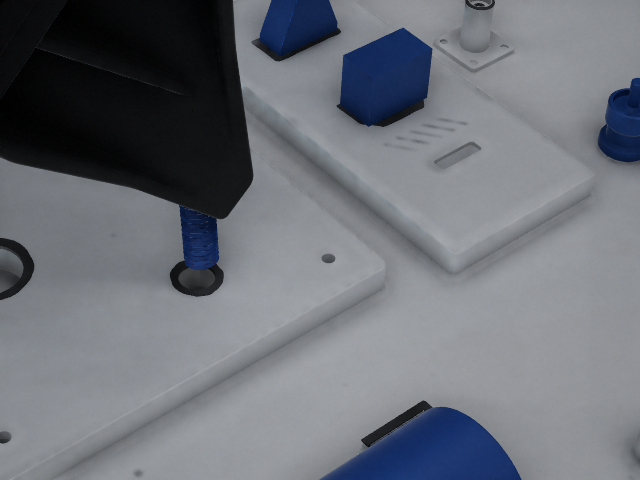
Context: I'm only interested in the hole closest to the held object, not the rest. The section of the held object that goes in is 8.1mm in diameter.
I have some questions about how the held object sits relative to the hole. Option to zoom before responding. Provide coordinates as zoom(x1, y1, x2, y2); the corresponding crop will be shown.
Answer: zoom(160, 180, 310, 330)
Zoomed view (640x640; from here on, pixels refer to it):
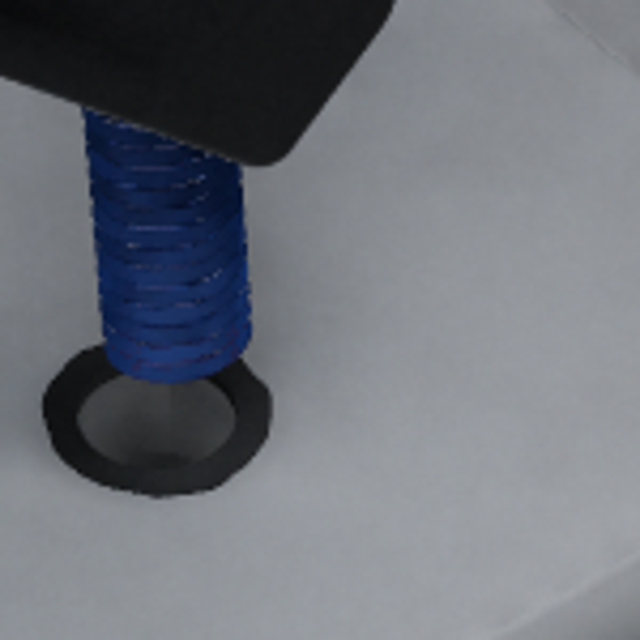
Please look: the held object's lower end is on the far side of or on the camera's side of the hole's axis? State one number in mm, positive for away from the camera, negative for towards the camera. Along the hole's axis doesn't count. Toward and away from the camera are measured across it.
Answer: -4.4
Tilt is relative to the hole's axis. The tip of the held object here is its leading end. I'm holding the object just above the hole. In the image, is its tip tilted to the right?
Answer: Yes
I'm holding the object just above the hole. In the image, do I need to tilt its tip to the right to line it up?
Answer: No
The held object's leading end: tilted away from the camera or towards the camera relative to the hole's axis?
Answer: Towards
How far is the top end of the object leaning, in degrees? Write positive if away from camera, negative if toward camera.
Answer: +7.1°
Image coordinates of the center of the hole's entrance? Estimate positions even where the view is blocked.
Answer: [157, 412]
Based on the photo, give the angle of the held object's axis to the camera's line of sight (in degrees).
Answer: 53.1
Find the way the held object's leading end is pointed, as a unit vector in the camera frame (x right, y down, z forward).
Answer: [0.01, 0.81, 0.59]
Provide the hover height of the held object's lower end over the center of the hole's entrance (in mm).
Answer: 9.9
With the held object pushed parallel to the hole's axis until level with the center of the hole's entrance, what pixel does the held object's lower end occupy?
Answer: [178, 468]
